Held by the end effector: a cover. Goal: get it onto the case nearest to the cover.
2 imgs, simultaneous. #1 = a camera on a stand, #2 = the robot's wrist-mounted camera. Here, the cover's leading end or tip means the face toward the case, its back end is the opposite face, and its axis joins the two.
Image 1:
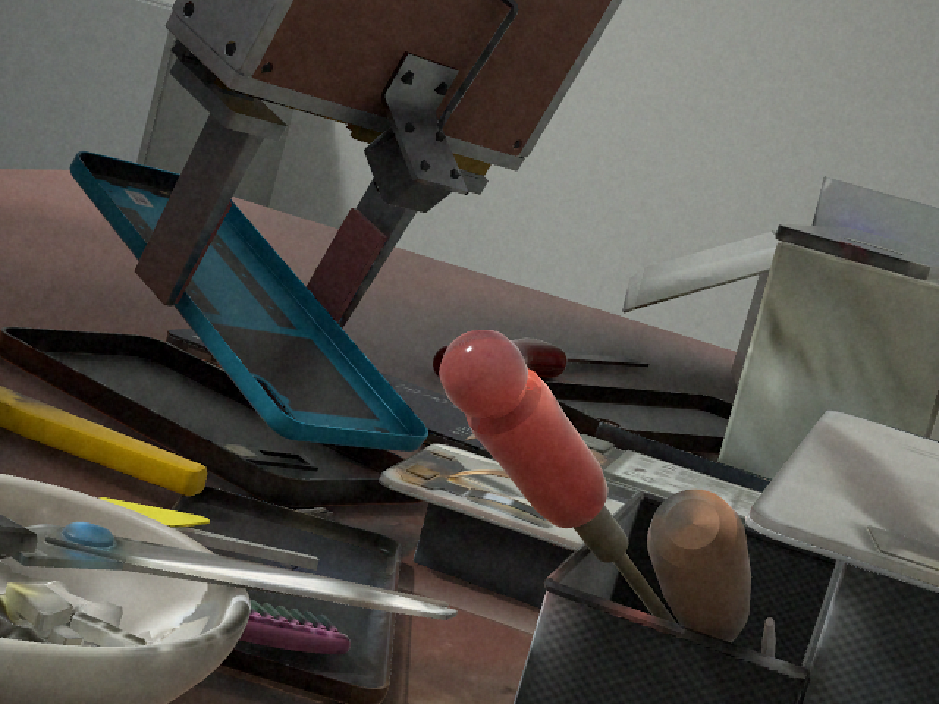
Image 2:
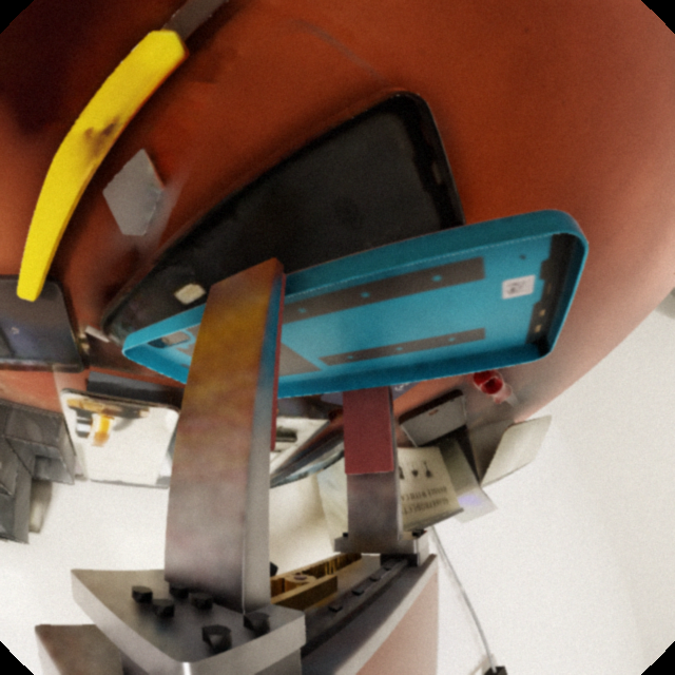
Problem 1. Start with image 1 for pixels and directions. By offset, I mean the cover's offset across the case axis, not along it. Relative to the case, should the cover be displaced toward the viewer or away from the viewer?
Toward the viewer
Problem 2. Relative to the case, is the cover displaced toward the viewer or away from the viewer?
Away from the viewer
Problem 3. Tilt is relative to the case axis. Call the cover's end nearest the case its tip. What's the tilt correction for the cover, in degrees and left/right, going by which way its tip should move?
16.4° right
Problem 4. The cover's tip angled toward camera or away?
away
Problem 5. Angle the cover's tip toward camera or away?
toward
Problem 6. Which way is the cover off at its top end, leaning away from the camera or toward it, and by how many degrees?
Toward the camera, 13.0°
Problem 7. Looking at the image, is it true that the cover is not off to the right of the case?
No
